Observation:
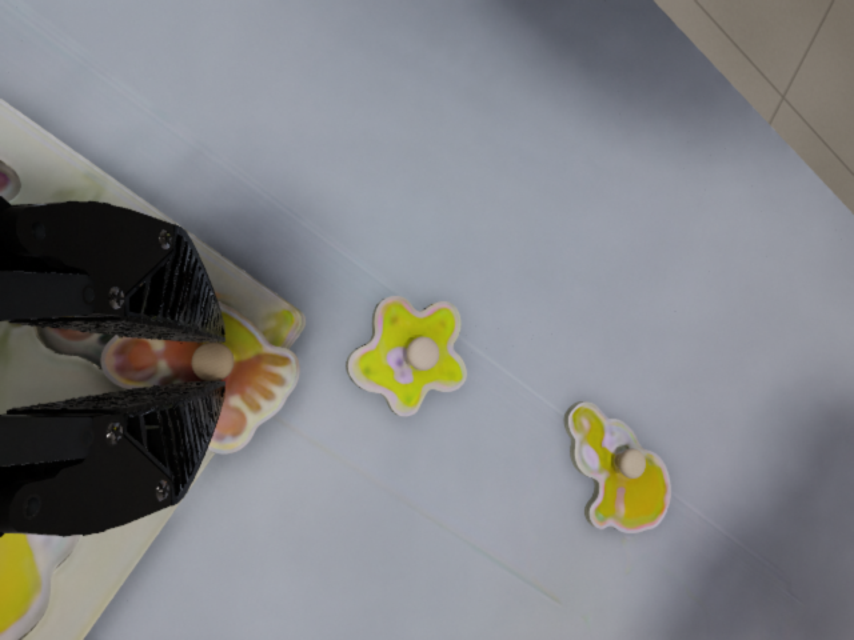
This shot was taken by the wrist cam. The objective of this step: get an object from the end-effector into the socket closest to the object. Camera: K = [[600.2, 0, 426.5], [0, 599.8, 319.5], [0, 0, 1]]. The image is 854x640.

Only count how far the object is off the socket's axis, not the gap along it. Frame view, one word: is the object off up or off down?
down

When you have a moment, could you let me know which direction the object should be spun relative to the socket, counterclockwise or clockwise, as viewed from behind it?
Counterclockwise

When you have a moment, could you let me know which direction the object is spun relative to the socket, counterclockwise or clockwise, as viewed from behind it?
Clockwise

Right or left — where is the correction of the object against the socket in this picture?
Left

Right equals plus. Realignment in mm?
-19.6 mm

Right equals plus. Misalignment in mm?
19.6 mm
